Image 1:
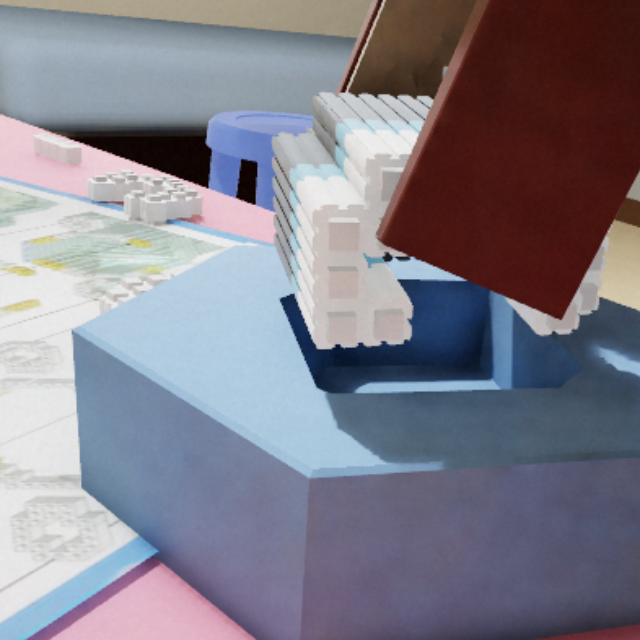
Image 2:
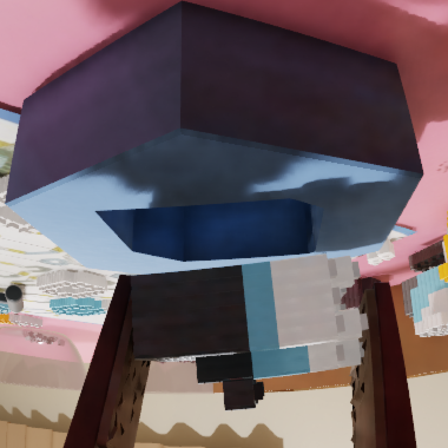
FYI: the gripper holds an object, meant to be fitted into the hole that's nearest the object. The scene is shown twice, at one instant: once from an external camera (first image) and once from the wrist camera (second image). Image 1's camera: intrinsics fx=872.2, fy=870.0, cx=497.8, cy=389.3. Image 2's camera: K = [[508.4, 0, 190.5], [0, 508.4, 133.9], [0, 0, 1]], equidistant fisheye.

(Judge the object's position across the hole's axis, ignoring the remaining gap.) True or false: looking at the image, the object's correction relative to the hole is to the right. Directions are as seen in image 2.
False

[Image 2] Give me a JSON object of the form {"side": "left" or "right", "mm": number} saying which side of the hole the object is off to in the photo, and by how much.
{"side": "right", "mm": 7.1}

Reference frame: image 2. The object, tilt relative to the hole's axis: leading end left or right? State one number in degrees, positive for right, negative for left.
-4

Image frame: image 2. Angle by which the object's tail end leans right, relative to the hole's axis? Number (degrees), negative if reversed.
4

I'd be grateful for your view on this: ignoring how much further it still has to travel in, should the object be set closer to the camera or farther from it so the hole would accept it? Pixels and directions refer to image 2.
closer

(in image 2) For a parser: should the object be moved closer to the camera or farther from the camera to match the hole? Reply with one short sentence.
It should be moved closer to the camera.

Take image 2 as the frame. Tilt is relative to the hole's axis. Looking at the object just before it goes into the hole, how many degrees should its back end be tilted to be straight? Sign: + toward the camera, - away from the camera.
+3°

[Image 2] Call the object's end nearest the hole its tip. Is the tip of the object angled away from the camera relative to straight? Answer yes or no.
no
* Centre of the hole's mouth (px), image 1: [422, 326]
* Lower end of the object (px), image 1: [425, 276]
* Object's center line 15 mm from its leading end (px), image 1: [432, 174]
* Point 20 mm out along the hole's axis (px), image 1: [436, 201]
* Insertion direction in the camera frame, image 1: [-0.14, 0.91, 0.40]
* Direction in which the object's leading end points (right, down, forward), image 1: [-0.10, 0.88, 0.47]
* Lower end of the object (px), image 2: [250, 279]
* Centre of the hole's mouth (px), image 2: [219, 236]
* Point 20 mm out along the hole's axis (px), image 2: [220, 319]
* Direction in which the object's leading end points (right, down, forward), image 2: [-0.07, -0.89, 0.45]
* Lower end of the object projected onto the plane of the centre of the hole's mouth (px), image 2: [248, 237]
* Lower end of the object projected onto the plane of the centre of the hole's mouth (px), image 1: [418, 342]

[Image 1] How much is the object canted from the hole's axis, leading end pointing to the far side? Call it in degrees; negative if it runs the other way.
4

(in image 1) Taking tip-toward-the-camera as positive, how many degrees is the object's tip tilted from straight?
-4 degrees
